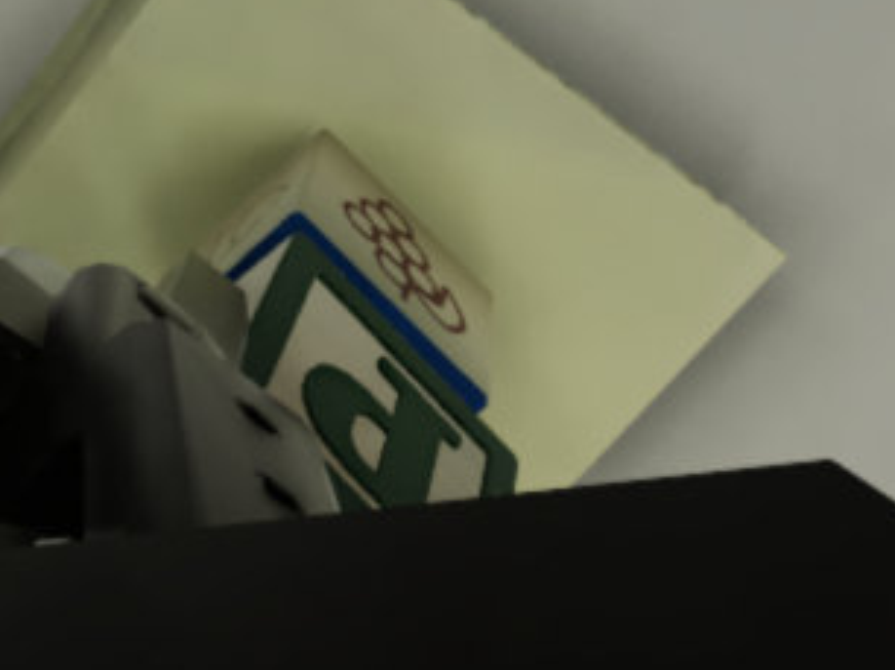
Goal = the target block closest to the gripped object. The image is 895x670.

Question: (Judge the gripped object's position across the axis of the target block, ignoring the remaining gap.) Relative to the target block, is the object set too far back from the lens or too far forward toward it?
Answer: Too far forward toward the lens, 7.9 mm.
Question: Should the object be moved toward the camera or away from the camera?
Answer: away from the camera
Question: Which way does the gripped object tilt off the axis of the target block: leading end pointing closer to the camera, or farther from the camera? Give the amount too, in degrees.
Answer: Closer, 3°
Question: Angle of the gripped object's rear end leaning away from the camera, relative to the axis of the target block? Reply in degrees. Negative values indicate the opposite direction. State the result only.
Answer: 3
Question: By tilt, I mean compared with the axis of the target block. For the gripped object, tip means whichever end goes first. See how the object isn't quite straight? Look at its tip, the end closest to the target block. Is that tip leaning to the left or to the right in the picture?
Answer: Right
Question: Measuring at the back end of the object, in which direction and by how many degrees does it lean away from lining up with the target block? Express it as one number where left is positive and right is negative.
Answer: +4°
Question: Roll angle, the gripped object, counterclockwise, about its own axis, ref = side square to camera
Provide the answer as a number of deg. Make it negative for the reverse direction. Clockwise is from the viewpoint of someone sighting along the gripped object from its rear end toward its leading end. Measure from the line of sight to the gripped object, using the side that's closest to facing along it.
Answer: -27
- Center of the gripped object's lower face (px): [296, 433]
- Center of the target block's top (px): [296, 392]
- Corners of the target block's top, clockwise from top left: [104, 384], [295, 208], [493, 401], [297, 568]
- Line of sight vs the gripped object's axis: 32°
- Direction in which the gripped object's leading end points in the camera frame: [0.21, -0.27, 0.94]
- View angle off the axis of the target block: 27°
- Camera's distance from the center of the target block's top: 19.5 cm
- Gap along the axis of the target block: 23.1 mm
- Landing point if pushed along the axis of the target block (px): [322, 329]
